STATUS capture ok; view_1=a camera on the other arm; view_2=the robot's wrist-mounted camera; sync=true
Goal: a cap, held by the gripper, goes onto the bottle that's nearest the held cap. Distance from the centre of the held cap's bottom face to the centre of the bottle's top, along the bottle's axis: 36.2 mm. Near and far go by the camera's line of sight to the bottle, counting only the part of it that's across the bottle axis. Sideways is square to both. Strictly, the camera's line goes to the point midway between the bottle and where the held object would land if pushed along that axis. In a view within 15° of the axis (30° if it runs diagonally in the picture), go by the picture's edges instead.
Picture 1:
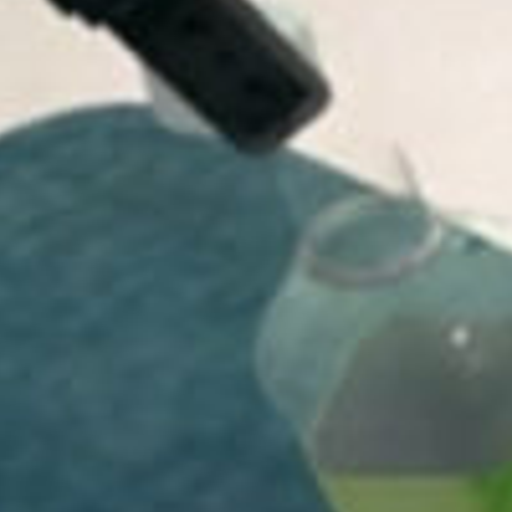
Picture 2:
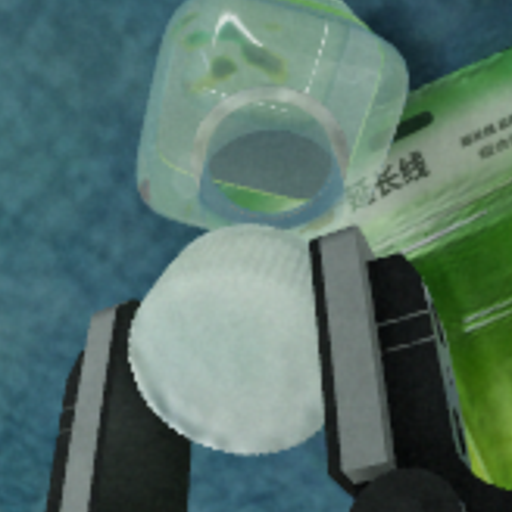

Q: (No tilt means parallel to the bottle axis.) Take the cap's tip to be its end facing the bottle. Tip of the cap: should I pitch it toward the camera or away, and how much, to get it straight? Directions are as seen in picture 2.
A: Toward, 6°

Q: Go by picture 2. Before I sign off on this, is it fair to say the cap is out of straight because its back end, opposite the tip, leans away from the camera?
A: No

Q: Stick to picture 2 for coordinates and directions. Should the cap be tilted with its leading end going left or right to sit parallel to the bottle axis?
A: left

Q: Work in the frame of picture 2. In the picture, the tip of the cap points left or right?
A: right

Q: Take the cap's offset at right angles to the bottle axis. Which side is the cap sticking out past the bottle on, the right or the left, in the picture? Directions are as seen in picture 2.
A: left

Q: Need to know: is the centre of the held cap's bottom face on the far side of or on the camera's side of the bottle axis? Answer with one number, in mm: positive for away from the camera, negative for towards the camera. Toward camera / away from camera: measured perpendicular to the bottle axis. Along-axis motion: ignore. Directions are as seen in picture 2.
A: 13.3
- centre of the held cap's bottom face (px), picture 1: [244, 104]
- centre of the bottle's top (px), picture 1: [371, 235]
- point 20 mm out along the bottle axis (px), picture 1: [339, 164]
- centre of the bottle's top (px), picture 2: [270, 162]
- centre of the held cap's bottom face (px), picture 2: [255, 315]
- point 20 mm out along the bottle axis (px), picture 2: [271, 201]
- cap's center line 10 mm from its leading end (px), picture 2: [242, 345]
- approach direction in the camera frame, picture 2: [0.04, -0.59, 0.81]
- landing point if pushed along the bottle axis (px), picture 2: [256, 220]
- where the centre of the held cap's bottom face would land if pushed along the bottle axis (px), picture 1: [309, 238]
